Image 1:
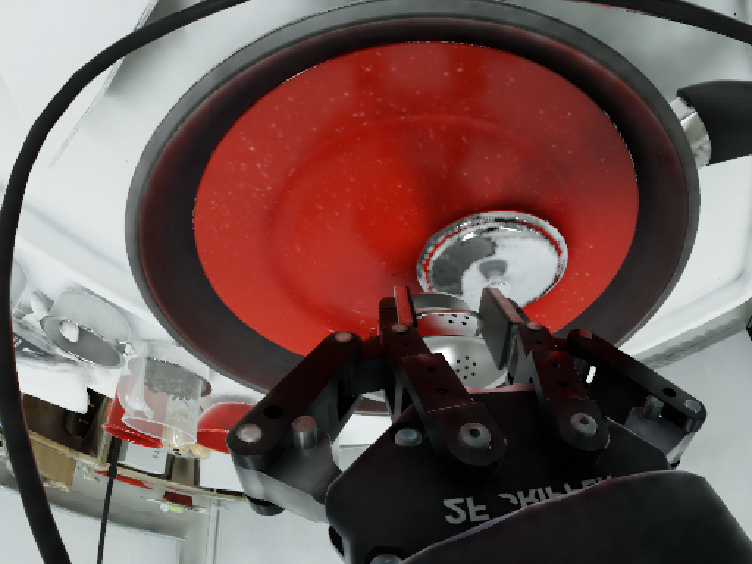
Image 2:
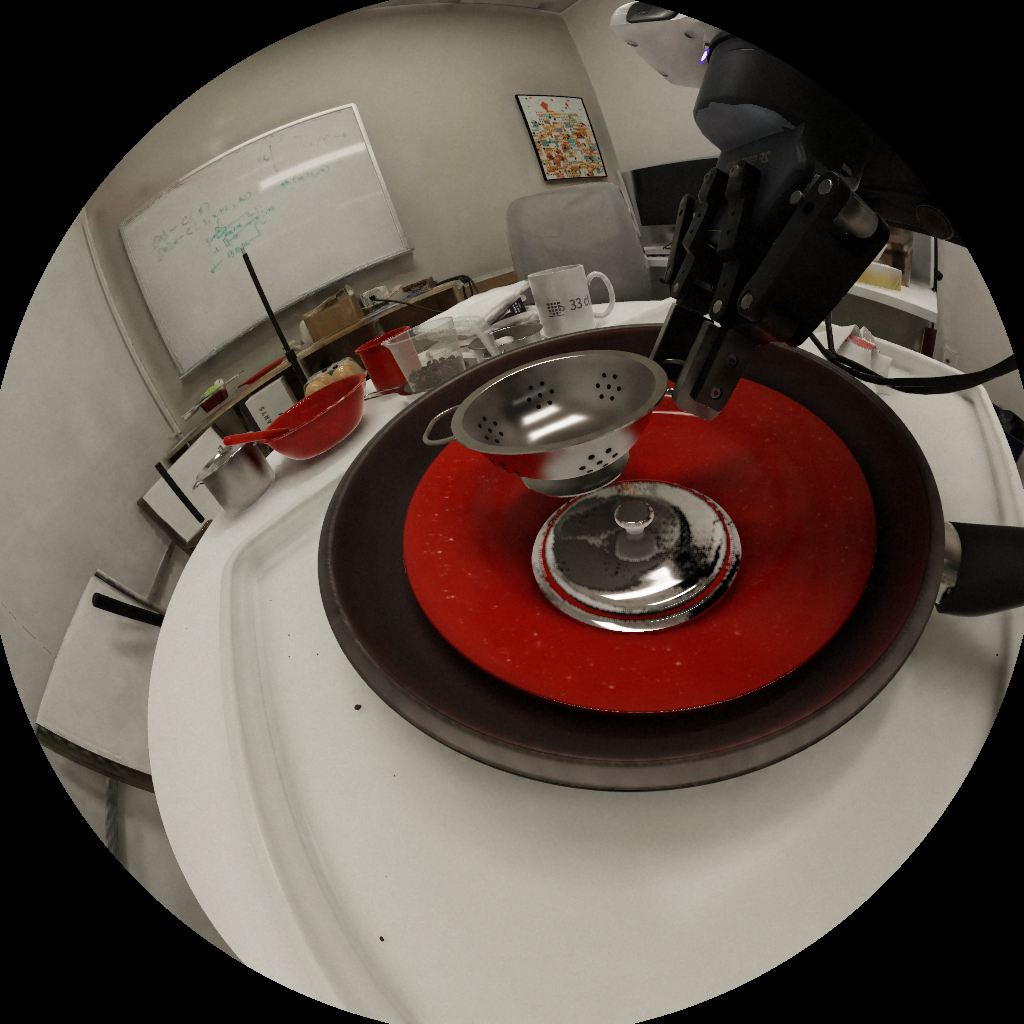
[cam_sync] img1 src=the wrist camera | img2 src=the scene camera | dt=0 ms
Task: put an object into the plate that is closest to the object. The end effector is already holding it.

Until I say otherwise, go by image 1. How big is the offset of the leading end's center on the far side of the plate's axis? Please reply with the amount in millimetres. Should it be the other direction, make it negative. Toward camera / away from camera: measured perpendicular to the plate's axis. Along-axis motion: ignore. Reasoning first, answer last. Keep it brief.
Image 1: leading end at (425, 317), plate at (424, 275)
Image 2: leading end at (574, 460), plate at (636, 456)
Let g be the gap along the axis, d the offset away from image 1's camera, and s the offset to the right in image 1
s ≈ -1.4 mm
In image 1 it looks 26.0 mm out along the axis: 0.78 g + 0.63 d = 26.0
In image 2 it looks -31.8 mm across the axis (right is positive): -0.95 d + 0.32 s = -31.8
Solving: g = 6.7 mm, d = 33.0 mm
Answer: 33.0
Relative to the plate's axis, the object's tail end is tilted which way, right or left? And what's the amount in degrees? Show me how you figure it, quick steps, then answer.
Leading end at (425, 317)
20 mm back along its center line: (427, 346)
If it were straight, that would be at (428, 345)
The difference has a component of 0.4 px left
At about 1.67 px/mm, that's 0.4 / 1.67 = 0.2 mm
Its tail end leans asin(0.2 / 20) = 1° that way, so its leading end points right
Answer: Left, 1°
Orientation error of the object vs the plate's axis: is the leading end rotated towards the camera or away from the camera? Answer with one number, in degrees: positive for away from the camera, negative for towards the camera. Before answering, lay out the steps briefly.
If it were straight, the object would be seen about 57° from end-on
It's seen about 59° from end-on
Its tail end leans 59 - 57 = 2° away from the camera, so its leading end points towards the camera
Answer: -2
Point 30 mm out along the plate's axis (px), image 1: (428, 320)
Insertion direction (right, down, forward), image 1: [0.00, -0.78, 0.62]
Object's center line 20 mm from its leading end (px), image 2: (565, 427)
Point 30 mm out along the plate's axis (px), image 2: (631, 405)
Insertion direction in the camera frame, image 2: [0.27, 0.72, 0.64]
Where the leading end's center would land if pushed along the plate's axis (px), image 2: (576, 471)
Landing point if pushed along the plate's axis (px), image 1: (424, 308)
